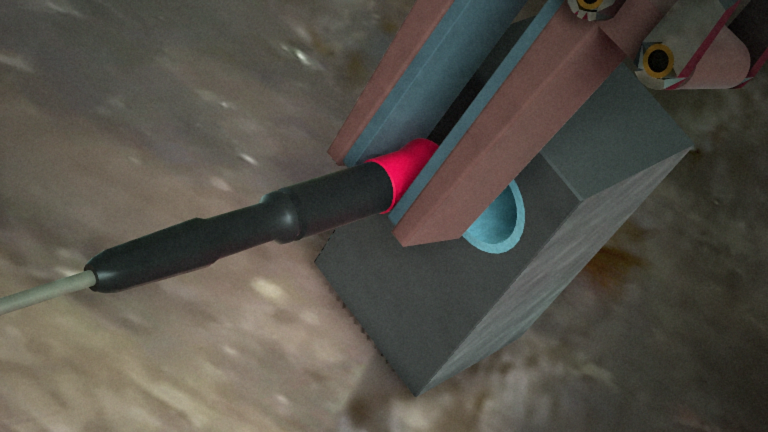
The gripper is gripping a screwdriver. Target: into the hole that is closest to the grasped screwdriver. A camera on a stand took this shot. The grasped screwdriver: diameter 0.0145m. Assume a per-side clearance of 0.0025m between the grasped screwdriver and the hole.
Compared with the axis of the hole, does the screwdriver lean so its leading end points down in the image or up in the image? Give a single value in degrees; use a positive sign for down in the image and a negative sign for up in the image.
4

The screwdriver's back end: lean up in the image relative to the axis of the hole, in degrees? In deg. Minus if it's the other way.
4

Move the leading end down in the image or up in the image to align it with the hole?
Down

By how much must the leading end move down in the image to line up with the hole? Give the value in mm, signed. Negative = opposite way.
11.4

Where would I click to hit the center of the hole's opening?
(483, 202)

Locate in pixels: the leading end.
(429, 169)

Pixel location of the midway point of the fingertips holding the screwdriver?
(401, 184)

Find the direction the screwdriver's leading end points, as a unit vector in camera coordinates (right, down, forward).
[0.74, -0.25, 0.63]

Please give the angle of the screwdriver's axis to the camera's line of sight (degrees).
49

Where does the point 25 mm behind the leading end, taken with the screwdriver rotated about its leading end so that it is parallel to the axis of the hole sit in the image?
(345, 205)

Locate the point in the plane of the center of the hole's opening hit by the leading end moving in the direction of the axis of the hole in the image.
(464, 154)
